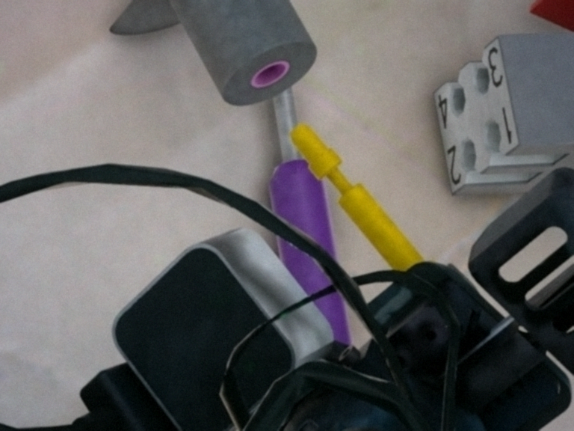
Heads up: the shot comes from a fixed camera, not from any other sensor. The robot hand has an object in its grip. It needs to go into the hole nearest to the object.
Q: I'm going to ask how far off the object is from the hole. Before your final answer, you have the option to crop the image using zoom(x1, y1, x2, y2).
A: zoom(200, 30, 400, 230)
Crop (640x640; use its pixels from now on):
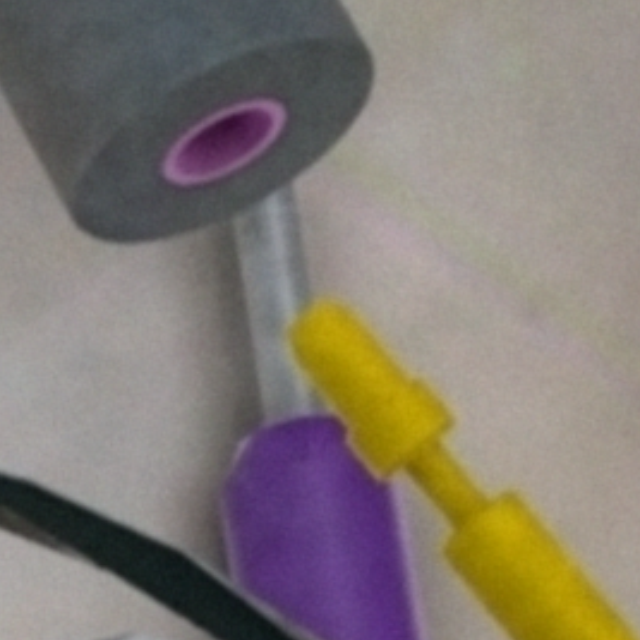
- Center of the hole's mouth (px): (224, 142)
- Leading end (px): (305, 314)
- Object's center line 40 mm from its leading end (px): (570, 633)
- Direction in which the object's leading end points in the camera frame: [-0.63, -0.77, 0.07]
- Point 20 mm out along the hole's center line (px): (316, 306)
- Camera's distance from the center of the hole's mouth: 60.6 cm
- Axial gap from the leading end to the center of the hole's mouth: 2.1 cm
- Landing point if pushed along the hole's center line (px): (210, 144)

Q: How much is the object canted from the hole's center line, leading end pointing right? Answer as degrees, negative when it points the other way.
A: -10

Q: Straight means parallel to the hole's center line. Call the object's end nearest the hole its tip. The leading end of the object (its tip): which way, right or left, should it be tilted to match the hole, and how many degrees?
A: Right, 10°

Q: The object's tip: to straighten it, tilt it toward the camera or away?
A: Away, by 17°.
